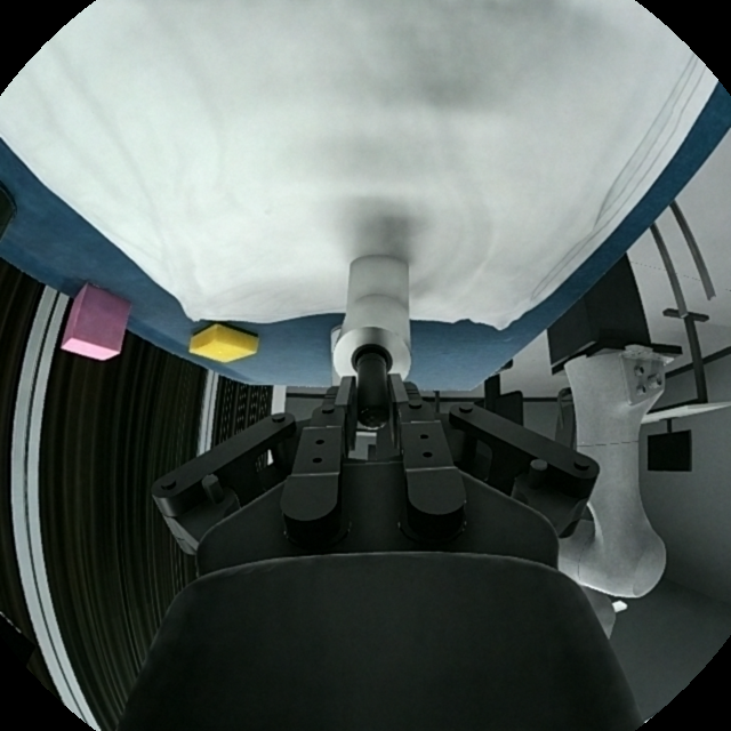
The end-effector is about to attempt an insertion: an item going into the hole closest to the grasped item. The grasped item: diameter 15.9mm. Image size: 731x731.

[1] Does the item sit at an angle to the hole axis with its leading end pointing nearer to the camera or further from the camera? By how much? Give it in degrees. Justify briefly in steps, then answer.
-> Leading end at [371, 365]
30 mm back along its center line: [372, 398]
If it were straight, that would be at [366, 398]
The difference has a component of 1.0 px nearer to the camera
At about 1.6 px/mm, that's 1.0 / 1.6 = 0.6 mm
Its tail end leans asin(0.6 / 30) = 1° that way, so its leading end points further from the camera
So: further, 1°

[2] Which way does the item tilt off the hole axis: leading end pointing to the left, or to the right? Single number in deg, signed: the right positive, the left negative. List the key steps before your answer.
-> Leading end at [371, 365]
30 mm back along its center line: [372, 398]
If it were straight, that would be at [366, 398]
The difference has a component of 6.1 px to the right
At about 2.08 px/mm, that's 6.1 / 2.08 = 2.9 mm
Its tail end leans asin(2.9 / 30) = 6° that way, so its leading end points to the left
So: -6

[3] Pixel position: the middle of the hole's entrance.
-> [371, 361]

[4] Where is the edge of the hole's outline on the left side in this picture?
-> [355, 359]

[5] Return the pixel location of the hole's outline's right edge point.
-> [388, 364]

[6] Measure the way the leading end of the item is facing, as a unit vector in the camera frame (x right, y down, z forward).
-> [-0.01, -0.54, 0.84]

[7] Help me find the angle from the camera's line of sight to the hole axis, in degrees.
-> 33°

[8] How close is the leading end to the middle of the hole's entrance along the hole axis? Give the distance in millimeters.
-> 4.1 mm

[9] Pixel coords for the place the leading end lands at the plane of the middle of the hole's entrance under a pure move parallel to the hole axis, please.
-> [371, 361]
